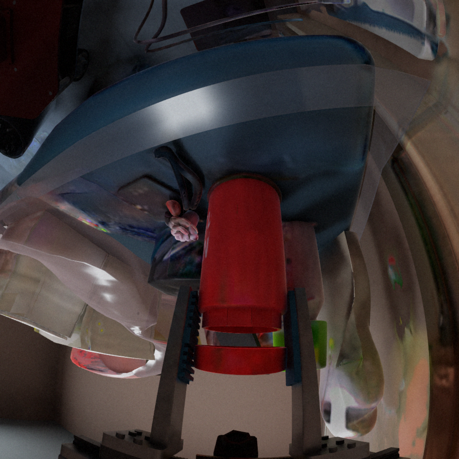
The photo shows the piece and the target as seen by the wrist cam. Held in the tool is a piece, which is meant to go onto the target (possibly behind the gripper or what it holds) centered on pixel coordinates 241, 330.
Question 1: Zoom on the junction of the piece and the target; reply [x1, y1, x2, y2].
[200, 250, 360, 410]
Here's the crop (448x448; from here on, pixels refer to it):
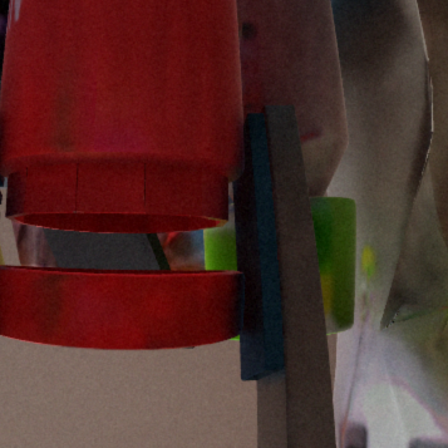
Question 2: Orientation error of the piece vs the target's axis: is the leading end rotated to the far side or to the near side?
near side
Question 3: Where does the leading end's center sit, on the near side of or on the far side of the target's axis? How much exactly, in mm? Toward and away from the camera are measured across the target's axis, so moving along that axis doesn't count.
Can't tell exactly from this view: somewhere between 7.0 mm to the near side and 4.0 mm to the far side. A closer look or another angle would help.
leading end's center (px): (114, 271)
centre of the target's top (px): (117, 224)
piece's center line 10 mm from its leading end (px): (112, 323)
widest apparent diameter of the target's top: 221 px
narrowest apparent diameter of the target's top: 21 px
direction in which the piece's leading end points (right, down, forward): [0.04, -0.88, 0.48]
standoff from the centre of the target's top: 9.0 mm
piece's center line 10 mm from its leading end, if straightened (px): (112, 323)
